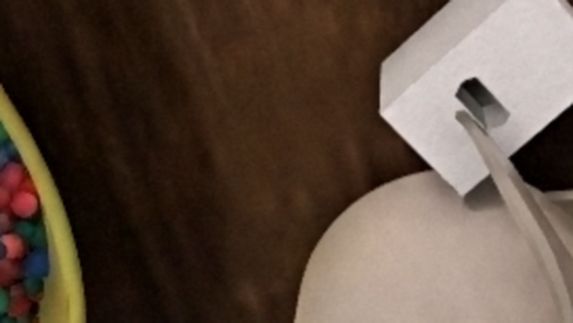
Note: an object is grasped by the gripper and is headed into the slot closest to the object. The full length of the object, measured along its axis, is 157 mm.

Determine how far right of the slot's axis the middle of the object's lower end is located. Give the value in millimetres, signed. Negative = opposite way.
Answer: -3.0

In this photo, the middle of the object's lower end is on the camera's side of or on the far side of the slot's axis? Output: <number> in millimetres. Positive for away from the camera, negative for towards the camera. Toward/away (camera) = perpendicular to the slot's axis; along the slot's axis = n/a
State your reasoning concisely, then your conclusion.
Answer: Leading end at [472, 126], slot at [482, 104]
Gap along the axis ≈ 3.5 mm
Pushed straight in, it lands at [471, 121]
Its miss has a component of 13.9 px away from the camera
Scale that way ≈ 4.55 px/mm
Offset = 13.9 / 4.55 = 3.1 mm
=> +3.1

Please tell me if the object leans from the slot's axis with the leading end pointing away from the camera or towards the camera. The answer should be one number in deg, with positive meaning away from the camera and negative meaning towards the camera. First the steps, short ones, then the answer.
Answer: If it were straight, the object would be seen about 19° from end-on
It's seen about 18° from end-on
Its tail end leans 19 - 18 = 1° towards the camera, so its leading end points away from the camera
=> +1

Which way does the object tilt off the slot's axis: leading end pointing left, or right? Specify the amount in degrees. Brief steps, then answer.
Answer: Leading end at [472, 126]
50 mm back along its center line: [521, 209]
If it were straight, that would be at [492, 224]
The difference has a component of 31.0 px right
At about 6.09 px/mm, that's 31.0 / 6.09 = 5.1 mm
Its tail end leans asin(5.1 / 50) = 6° that way, so its leading end points left
=> left, 6 degrees
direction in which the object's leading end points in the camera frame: [-0.13, -0.33, 0.93]
